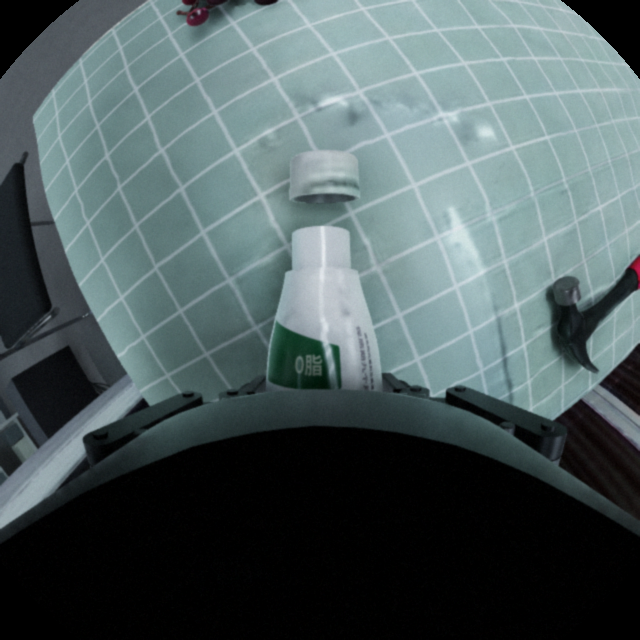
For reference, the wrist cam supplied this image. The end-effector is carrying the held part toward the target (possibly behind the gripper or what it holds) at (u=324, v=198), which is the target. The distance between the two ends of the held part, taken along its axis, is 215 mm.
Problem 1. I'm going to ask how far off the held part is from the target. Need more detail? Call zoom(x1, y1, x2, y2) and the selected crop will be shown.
zoom(200, 140, 490, 430)
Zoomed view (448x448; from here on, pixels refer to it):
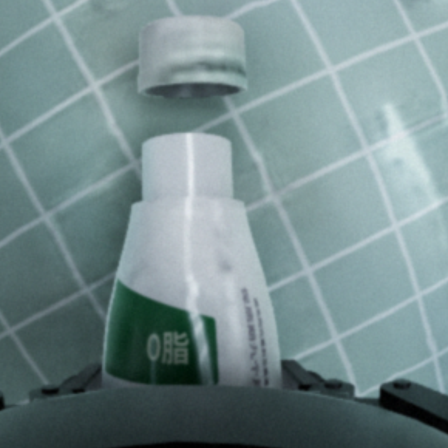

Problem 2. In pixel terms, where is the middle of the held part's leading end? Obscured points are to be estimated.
(186, 145)

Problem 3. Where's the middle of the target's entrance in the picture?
(192, 90)

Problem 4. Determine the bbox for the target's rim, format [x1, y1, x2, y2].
[144, 82, 241, 97]

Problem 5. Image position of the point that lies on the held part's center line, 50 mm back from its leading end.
(189, 293)

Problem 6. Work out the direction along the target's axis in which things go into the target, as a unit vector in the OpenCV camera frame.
[-0.02, -0.96, -0.28]

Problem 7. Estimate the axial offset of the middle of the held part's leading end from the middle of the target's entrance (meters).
0.020 m

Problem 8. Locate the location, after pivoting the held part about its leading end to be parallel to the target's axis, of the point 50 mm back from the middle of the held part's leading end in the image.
(189, 286)

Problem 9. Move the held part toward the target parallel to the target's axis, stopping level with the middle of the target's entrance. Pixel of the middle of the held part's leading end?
(185, 89)

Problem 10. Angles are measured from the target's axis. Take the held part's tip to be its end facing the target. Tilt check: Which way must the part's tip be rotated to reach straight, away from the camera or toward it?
The tip must be rotated 14° toward the camera.

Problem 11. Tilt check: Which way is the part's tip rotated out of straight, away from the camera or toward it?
The tip is rotated 14° away from the camera.

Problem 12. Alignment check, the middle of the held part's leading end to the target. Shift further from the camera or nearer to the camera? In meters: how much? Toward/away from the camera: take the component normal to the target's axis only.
Can't tell exactly from this view: probably between 0.008 m nearer and 0.007 m further. A closer look or another angle would help.

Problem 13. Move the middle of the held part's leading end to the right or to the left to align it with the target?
right

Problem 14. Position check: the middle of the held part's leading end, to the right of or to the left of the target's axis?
left
